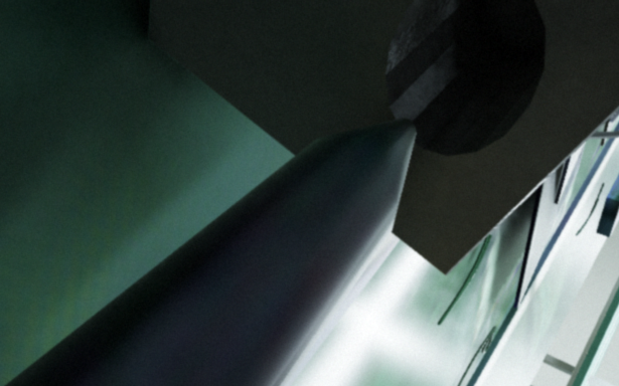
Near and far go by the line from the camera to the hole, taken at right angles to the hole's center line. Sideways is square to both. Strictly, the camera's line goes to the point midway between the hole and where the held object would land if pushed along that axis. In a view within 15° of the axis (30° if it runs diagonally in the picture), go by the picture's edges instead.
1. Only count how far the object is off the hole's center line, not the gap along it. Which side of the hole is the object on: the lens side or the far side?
the far side
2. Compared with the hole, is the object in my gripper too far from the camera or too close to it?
It's too far from the camera.
